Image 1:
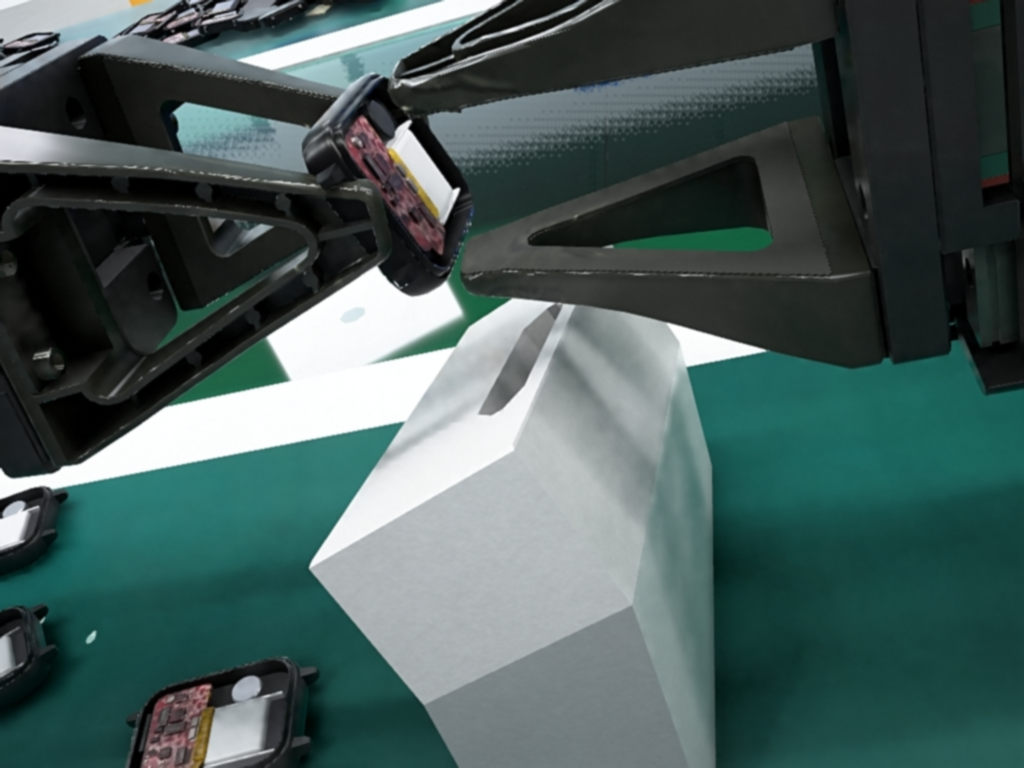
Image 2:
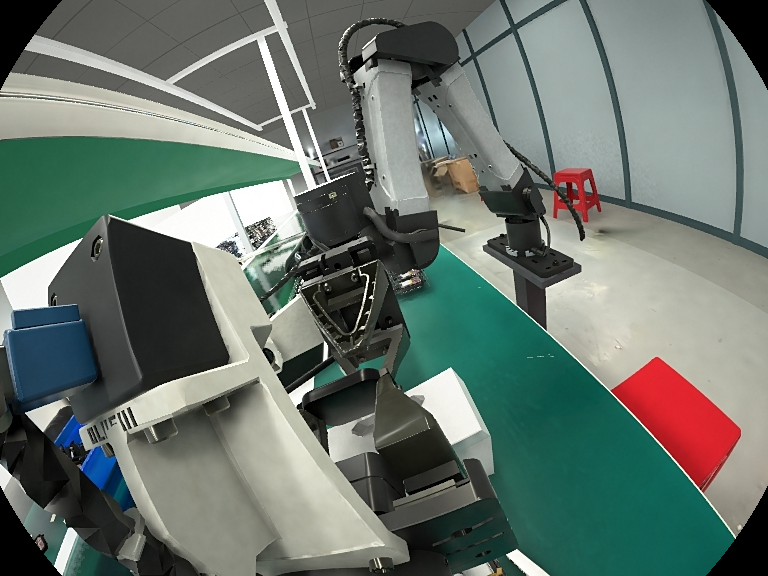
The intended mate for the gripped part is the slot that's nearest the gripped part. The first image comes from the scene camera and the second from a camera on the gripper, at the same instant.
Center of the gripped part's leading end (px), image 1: [449, 255]
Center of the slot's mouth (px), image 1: [523, 355]
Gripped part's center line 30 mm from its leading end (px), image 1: [360, 134]
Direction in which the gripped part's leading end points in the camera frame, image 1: [0.56, 0.74, 0.37]
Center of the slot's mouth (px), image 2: [386, 417]
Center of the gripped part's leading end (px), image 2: [364, 411]
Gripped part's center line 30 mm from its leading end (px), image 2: [340, 392]
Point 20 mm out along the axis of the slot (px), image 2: [371, 410]
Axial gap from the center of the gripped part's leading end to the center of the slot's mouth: 25.4 mm
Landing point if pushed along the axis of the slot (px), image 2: [384, 419]
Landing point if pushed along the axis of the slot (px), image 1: [521, 353]
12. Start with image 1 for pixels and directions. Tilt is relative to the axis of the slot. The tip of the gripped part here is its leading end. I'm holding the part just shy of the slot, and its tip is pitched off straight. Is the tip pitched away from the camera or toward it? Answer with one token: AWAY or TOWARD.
AWAY
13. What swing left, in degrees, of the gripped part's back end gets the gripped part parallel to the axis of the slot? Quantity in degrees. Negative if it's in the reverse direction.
0
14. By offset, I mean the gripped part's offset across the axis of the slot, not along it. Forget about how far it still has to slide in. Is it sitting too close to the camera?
No
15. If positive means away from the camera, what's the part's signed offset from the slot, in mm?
+2.6 mm
